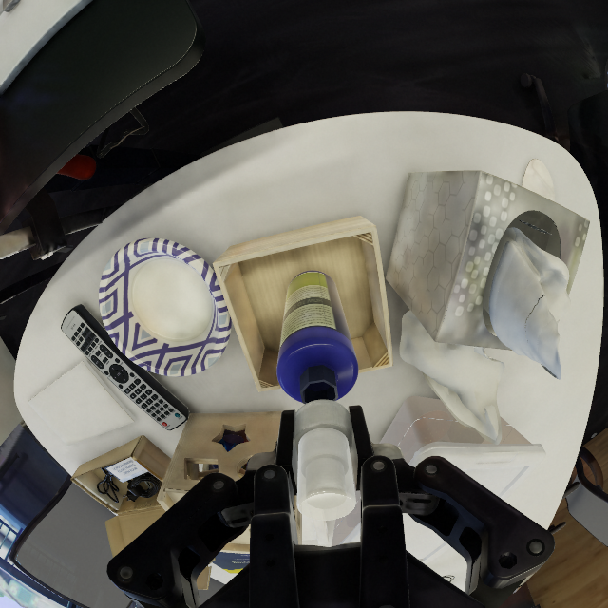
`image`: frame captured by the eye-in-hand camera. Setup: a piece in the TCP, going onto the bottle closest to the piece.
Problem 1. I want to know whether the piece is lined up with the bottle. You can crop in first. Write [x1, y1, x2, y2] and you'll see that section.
[220, 340, 440, 560]
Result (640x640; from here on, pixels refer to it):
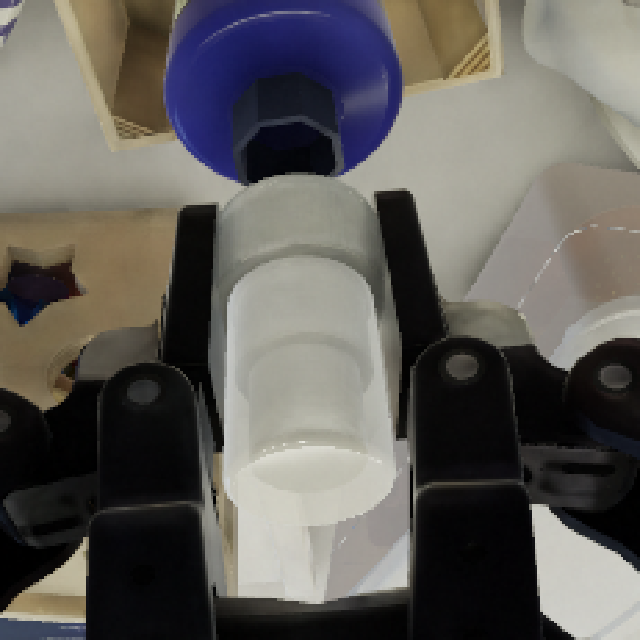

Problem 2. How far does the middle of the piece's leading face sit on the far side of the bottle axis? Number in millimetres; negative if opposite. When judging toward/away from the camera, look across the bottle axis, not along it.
-3

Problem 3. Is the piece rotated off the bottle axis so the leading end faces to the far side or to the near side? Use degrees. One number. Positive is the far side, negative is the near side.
4

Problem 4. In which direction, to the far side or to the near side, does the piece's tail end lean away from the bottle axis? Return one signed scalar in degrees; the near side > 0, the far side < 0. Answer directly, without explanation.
4

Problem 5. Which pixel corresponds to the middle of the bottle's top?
x=288, y=159

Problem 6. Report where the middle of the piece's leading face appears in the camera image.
x=296, y=237

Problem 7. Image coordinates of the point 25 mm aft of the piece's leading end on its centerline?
x=302, y=344

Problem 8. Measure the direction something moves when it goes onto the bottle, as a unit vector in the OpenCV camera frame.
[0.00, -0.39, 0.92]

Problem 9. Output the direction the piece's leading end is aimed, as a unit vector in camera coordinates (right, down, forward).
[0.01, -0.32, 0.95]

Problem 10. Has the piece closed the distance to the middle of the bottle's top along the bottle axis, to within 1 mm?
no

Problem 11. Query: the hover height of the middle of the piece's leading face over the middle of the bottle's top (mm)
24 mm

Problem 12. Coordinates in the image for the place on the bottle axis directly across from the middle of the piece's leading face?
x=295, y=249

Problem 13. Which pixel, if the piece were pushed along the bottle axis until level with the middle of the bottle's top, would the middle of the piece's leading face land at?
x=290, y=147
